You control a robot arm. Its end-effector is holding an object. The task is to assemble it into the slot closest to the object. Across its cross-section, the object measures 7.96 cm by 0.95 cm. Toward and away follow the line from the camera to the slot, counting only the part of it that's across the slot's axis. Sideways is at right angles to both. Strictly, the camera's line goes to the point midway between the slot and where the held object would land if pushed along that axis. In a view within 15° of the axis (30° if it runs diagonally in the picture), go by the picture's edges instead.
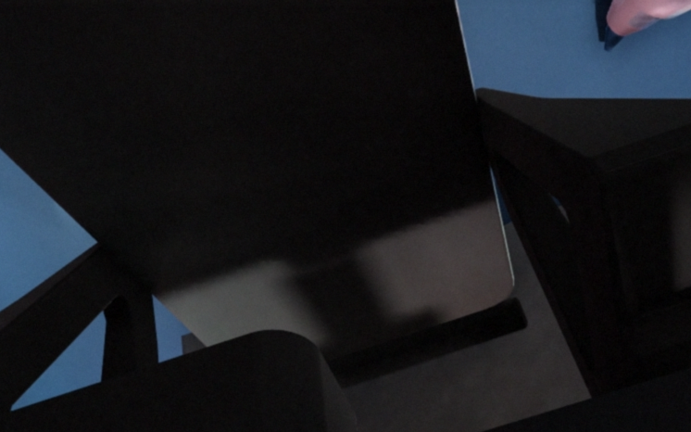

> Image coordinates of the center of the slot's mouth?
[389, 355]
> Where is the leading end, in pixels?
[377, 331]
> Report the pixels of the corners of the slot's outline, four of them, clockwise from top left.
[256, 382], [517, 295], [529, 326], [261, 415]
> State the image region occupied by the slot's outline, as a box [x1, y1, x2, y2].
[256, 295, 529, 415]
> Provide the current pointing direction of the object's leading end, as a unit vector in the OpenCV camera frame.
[0.25, 0.49, 0.83]
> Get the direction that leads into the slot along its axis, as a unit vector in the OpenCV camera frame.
[0.25, 0.50, 0.83]
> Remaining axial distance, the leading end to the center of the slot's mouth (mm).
10.5 mm
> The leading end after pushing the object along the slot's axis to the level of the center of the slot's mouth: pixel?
[386, 348]
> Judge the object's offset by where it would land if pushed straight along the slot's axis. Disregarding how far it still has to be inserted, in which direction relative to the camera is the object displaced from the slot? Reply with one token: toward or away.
away
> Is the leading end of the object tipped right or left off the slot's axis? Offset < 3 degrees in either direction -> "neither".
neither
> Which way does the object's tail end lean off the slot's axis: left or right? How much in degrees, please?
0 degrees
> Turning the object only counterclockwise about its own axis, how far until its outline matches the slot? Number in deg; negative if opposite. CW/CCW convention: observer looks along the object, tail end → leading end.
1
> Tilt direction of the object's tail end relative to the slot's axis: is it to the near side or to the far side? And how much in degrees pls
1 degree to the near side
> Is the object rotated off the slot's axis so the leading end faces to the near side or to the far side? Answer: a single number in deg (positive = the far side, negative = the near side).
1
